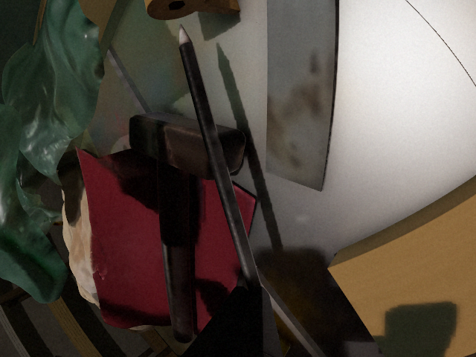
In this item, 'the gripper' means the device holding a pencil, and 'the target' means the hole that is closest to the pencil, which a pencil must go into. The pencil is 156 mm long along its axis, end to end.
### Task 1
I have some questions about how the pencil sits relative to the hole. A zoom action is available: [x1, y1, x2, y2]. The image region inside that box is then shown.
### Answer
[130, 0, 230, 100]
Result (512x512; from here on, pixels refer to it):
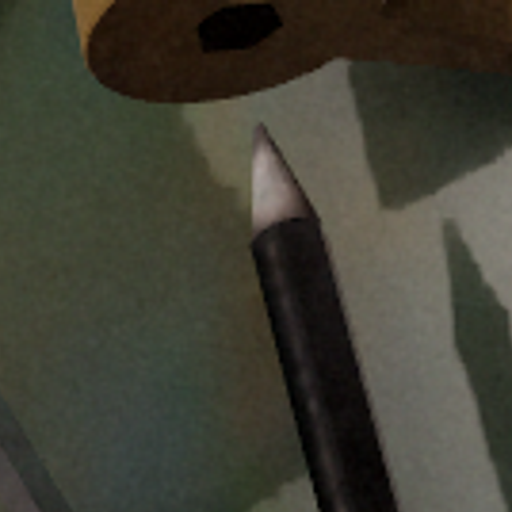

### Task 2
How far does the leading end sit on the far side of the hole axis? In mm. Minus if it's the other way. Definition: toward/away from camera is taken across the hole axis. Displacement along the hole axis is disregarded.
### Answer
9.4

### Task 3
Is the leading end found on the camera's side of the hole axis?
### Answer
no

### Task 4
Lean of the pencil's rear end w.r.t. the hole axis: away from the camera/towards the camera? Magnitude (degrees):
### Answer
towards, 4°

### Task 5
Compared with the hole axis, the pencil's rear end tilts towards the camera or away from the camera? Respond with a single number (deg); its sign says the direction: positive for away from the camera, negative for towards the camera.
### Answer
-4

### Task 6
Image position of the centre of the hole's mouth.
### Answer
(236, 28)

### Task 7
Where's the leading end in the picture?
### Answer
(258, 126)

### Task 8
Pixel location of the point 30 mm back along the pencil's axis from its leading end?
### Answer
(332, 406)

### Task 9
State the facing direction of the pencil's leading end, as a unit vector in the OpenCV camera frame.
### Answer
[-0.27, -0.96, -0.12]

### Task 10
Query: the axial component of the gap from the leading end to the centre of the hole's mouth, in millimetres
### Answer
5.9 mm

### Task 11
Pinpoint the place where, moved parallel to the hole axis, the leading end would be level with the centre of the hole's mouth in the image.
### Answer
(246, 76)

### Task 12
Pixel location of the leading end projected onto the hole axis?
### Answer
(248, 80)
